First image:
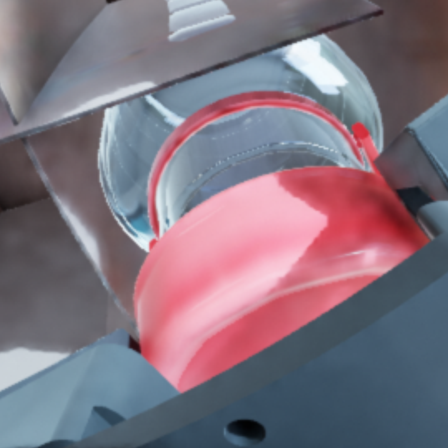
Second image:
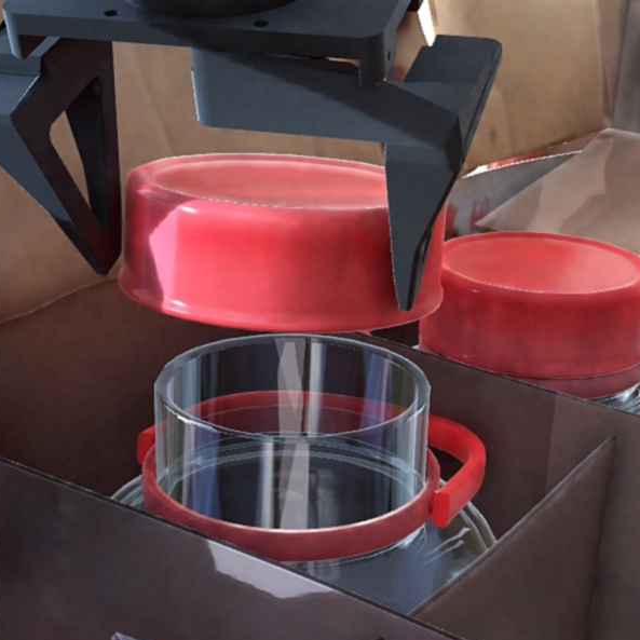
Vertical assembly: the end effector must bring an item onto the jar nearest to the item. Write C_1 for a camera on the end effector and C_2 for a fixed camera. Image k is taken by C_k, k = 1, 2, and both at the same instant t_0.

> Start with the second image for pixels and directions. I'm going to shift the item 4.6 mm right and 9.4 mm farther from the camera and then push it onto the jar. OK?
Not yet. Tilt the item's tail end 2.1° left and 3.2° closer to the camera, pivoting on its leading end. Then make that move, and guide it straight on.
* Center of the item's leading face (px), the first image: [290, 292]
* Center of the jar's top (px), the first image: [276, 245]
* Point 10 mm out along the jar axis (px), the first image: [282, 260]
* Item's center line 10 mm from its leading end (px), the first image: [298, 313]
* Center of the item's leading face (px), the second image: [282, 286]
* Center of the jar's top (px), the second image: [293, 380]
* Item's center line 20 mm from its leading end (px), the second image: [285, 228]
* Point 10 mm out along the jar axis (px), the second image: [294, 354]
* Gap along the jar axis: 38.5 mm
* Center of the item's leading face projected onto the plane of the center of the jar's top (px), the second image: [280, 390]
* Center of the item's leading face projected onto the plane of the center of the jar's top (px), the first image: [266, 229]
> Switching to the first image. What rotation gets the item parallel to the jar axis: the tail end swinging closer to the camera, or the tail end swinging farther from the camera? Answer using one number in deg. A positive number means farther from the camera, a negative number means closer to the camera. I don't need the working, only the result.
-3.8
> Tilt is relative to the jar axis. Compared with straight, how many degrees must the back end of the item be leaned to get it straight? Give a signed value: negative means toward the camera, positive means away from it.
-3.8°
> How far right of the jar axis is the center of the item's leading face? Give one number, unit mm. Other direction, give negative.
-1.6
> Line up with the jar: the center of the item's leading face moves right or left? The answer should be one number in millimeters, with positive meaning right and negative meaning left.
1.6
